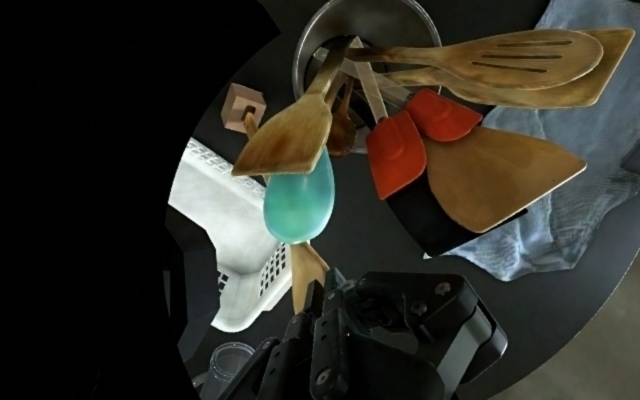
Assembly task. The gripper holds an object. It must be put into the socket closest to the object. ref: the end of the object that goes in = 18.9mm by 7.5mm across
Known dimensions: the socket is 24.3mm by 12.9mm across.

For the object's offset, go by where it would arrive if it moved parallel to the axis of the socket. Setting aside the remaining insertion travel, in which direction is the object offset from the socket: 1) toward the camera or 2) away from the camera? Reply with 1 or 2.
2
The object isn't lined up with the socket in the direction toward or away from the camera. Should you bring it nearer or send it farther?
Nearer
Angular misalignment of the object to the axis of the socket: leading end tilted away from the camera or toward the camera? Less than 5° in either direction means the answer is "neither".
neither
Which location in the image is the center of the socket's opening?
(248, 114)
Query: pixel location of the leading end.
(247, 118)
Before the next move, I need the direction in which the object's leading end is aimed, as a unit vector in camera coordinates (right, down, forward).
[-0.35, -0.70, 0.62]
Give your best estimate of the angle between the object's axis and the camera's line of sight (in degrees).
32
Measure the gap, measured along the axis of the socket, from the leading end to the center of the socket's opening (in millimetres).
4.2
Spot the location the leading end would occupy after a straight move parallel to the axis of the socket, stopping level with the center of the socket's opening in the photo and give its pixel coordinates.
(246, 116)
